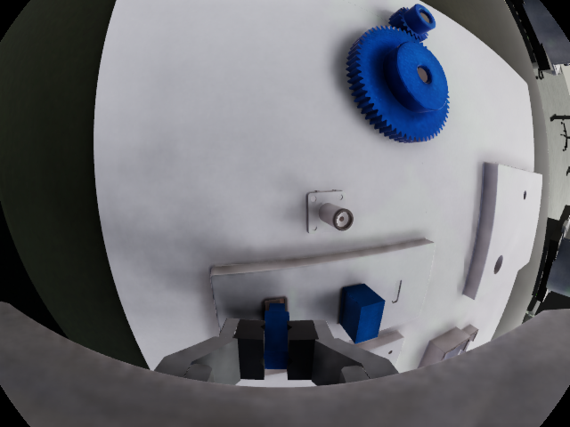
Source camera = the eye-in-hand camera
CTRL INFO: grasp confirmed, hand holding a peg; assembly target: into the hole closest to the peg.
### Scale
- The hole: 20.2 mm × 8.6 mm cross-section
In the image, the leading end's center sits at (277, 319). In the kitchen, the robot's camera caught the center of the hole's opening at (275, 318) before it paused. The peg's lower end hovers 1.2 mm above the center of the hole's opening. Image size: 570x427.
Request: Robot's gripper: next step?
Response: Tilt the peg's tail end 10° to the right and 6° further from the camera, pivoting on its leading end. Twist it 3° anticlockwise, as seen from its tail end. Then slide it straight in.
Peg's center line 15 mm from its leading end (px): (276, 341)
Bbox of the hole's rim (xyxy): [264, 298, 285, 335]
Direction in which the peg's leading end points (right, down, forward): [-0.03, -0.14, 0.99]
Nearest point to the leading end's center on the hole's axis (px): (276, 319)
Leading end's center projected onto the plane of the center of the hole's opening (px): (276, 318)
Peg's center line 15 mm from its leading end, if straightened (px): (284, 342)
